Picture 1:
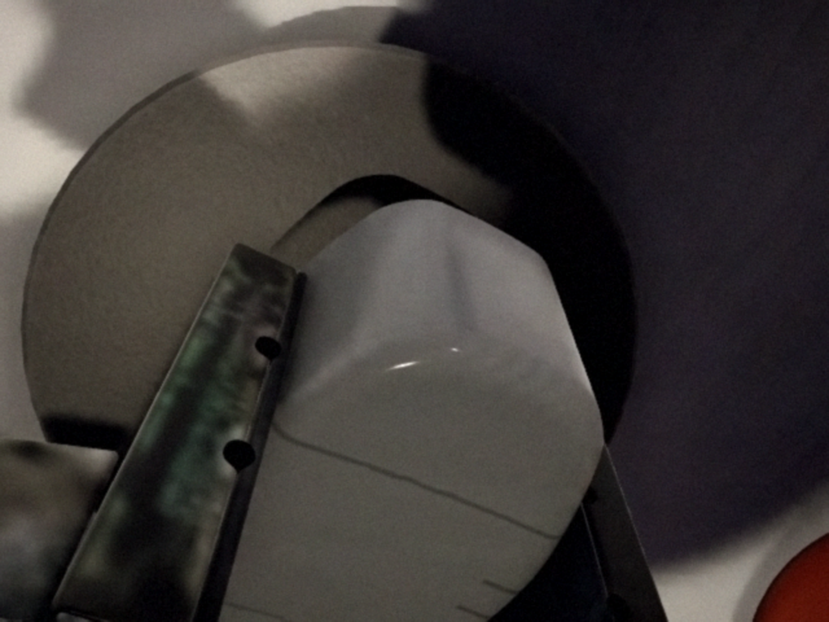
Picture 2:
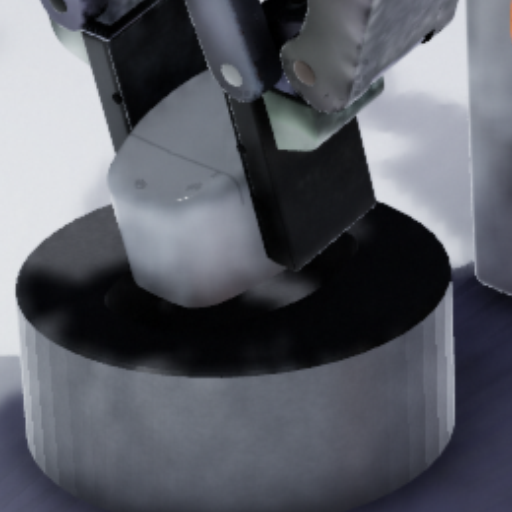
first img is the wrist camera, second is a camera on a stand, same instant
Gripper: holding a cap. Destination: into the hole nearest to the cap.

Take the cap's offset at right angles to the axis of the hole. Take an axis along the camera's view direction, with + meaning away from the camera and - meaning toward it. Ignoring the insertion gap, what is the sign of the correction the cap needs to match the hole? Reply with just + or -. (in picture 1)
+
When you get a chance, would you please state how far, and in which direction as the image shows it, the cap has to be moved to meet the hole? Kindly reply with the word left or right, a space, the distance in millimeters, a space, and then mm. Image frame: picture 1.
left 3.2 mm
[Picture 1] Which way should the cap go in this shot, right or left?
It should go left.
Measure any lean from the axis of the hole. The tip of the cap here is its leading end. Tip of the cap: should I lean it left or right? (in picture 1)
Left.
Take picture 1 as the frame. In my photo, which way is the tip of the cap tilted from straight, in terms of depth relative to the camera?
Toward the camera
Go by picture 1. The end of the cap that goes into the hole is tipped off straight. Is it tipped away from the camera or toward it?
toward
